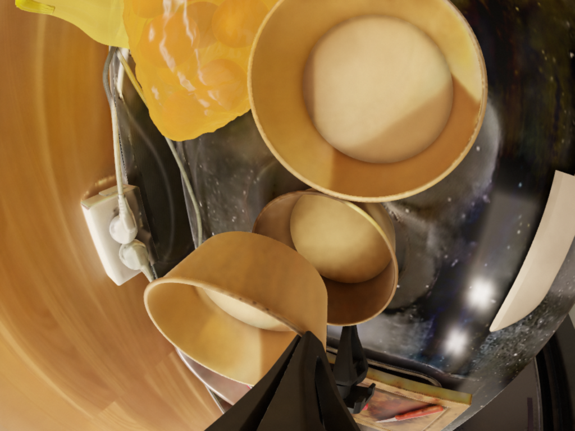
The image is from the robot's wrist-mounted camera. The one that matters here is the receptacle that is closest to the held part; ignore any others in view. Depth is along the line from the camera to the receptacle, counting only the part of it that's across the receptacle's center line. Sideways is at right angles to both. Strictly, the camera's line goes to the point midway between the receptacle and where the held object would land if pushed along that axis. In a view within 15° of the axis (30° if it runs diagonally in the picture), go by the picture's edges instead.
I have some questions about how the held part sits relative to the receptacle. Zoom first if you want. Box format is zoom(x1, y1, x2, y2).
zoom(180, 130, 480, 430)
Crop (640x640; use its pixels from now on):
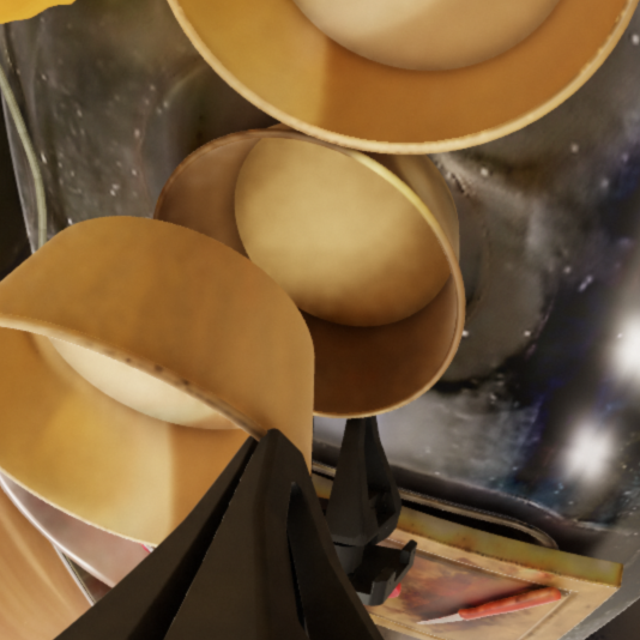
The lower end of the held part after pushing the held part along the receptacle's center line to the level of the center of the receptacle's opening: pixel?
x=212, y=289
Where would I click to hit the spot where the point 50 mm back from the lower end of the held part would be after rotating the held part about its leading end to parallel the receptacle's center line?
x=83, y=419
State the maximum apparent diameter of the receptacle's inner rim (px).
325 px
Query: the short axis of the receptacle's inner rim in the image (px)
249 px
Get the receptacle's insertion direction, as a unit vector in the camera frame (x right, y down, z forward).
[0.49, -0.38, 0.78]
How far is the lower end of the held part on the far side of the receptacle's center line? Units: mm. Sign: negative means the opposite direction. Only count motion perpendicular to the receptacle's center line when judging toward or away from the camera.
28
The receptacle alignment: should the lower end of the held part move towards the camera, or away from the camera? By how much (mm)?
towards, 28 mm
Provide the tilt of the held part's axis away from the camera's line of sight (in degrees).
53°
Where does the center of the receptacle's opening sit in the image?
x=290, y=296
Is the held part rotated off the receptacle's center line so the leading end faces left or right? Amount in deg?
left, 15°
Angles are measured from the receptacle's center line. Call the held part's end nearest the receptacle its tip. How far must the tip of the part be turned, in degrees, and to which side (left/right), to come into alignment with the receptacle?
15 degrees, right
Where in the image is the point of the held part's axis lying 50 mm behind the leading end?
x=116, y=440
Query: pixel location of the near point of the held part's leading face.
x=231, y=247
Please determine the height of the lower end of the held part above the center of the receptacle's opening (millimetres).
37 mm
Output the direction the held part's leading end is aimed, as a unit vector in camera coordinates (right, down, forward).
[0.26, -0.51, 0.82]
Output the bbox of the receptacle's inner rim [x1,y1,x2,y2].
[156, 138, 456, 414]
